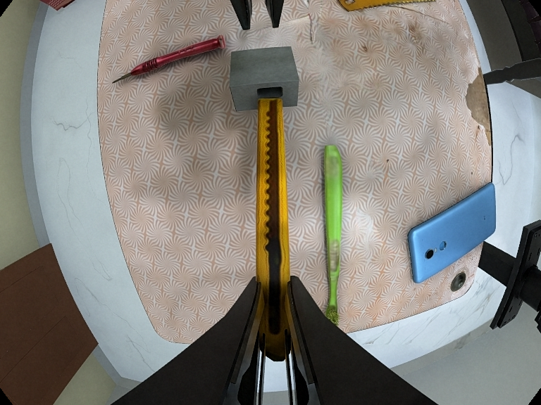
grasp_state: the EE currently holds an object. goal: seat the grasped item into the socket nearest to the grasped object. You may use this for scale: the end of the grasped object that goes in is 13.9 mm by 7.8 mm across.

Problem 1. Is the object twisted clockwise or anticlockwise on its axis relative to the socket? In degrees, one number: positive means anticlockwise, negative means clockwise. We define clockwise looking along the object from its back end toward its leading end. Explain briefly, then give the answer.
Across its leading end, its midline runs from (258, 102) to (281, 102)
Matched to the socket, that would run from (258, 102) to (281, 101)
So it's rolled about 2° clockwise
=> -2
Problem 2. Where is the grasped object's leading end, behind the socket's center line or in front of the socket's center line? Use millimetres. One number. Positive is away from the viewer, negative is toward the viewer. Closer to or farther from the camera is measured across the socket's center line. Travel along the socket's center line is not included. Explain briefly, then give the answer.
Leading end at (270, 102), socket at (270, 92)
Gap along the axis ≈ 2.7 mm
Pushed straight in, it lands at (269, 98)
Its miss has a component of 6.2 px away from the viewer
Scale that way ≈ 1.15 px/mm
Offset = 6.2 / 1.15 = 5.4 mm
=> +5.4
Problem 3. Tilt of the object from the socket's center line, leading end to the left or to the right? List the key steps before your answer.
Leading end at (270, 102)
50 mm back along its center line: (271, 178)
If it were straight, that would be at (277, 180)
The difference has a component of 6.1 px to the left
At about 2.11 px/mm, that's 6.1 / 2.11 = 2.9 mm
Its back end leans asin(2.9 / 50) = 3° that way, so its leading end points to the right
=> Right
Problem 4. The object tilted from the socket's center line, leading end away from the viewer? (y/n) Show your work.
Leading end at (270, 102)
50 mm back along its center line: (271, 178)
If it were straight, that would be at (277, 180)
The difference has a component of 2.2 px toward the viewer
At about 0.81 px/mm, that's 2.2 / 0.81 = 2.7 mm
Its back end leans asin(2.7 / 50) = 3° that way, so its leading end points away from the viewer
=> Yes
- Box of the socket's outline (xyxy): [256, 86, 282, 98]
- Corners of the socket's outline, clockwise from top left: (256, 88), (282, 86), (282, 96), (257, 98)
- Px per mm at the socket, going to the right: 1.8
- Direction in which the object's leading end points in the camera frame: [-0.01, -0.94, 0.34]
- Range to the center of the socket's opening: 13.4 cm
